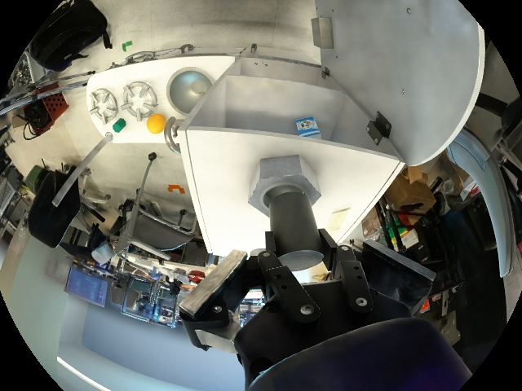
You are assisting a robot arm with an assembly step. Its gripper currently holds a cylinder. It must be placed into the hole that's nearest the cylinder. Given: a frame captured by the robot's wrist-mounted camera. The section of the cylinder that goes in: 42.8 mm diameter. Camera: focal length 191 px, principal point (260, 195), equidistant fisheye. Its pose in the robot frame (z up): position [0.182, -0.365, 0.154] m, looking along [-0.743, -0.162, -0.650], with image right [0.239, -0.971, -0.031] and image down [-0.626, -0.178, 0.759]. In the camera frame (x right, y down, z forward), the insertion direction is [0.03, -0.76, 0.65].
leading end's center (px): (289, 205)
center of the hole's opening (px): (284, 199)
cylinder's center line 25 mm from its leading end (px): (293, 225)
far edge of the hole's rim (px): (285, 212)
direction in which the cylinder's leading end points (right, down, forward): [-0.04, -0.72, 0.69]
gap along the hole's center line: 0.007 m
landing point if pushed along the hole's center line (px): (289, 200)
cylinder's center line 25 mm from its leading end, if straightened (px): (291, 226)
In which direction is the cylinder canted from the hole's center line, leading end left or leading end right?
left
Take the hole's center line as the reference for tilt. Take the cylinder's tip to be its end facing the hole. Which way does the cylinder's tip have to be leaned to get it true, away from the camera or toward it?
Toward
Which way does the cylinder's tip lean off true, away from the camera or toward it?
Away
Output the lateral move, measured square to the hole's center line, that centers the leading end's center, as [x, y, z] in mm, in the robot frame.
[-0.3, 5.2, 0.0]
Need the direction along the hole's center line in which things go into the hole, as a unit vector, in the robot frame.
[0.00, 0.00, -1.00]
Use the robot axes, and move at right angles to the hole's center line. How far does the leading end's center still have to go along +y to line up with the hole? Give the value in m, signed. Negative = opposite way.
0.005
